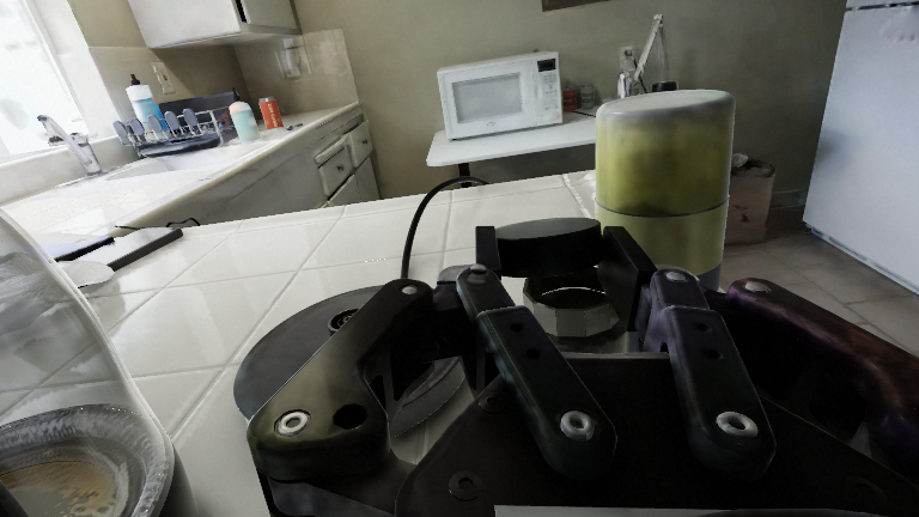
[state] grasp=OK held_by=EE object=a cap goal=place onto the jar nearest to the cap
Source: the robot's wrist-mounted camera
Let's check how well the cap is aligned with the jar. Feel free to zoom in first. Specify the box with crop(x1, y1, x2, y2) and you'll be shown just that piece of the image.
crop(370, 160, 660, 450)
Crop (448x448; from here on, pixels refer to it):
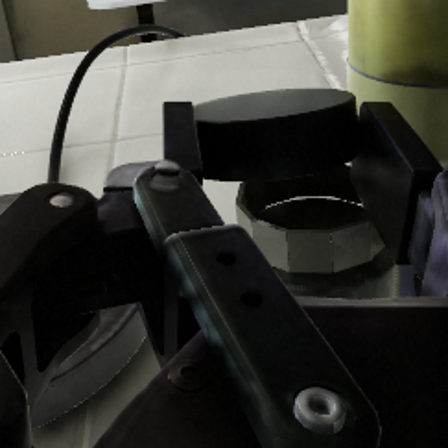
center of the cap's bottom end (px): [269, 158]
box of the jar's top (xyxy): [235, 158, 389, 233]
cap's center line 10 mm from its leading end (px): [265, 120]
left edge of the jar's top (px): [235, 196]
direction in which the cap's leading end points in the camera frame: [0.14, 0.97, 0.21]
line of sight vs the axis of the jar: 60.5°
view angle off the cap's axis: 76.2°
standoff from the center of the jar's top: 9.3 mm
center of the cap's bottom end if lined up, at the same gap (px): [309, 160]
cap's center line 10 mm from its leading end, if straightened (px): [266, 122]
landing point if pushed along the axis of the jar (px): [271, 190]
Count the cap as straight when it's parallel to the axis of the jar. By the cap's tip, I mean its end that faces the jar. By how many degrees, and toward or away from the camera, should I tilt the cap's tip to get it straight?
12.8 degrees, away from the camera.
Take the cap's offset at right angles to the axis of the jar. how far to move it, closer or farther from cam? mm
closer, 2.1 mm
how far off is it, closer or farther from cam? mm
farther, 2.1 mm
